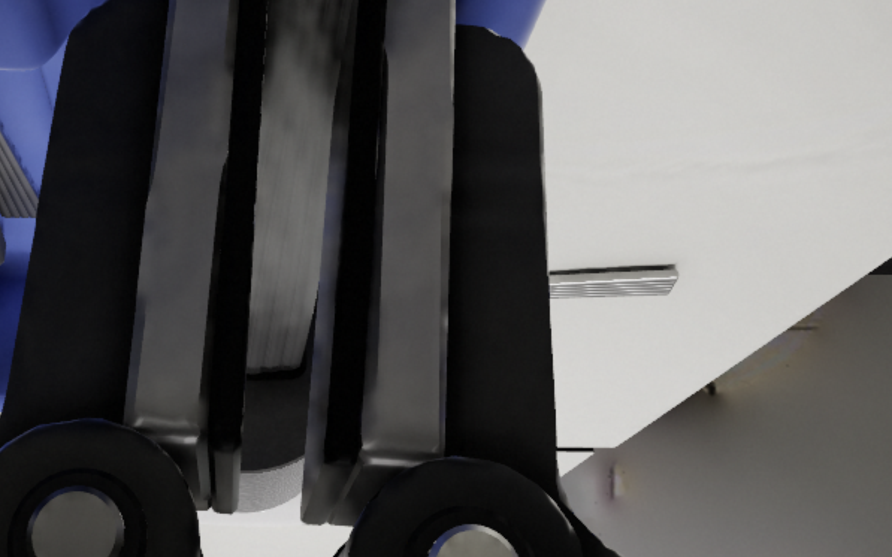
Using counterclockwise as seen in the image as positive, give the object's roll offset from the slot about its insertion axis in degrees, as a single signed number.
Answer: 7
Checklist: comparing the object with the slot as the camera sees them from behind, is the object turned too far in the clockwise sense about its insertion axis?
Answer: No
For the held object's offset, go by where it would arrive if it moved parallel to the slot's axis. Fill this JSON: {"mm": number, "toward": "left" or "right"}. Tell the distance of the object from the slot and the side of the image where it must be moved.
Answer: {"mm": 1, "toward": "left"}
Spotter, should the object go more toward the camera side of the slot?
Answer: No
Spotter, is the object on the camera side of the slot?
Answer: Yes
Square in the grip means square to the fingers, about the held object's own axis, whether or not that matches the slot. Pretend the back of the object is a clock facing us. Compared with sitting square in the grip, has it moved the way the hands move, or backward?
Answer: It has moved backward, 11°.
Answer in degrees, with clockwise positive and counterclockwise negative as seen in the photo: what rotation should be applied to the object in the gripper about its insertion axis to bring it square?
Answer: +11°
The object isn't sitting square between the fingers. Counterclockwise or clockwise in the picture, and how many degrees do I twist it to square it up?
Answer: Clockwise, 11°
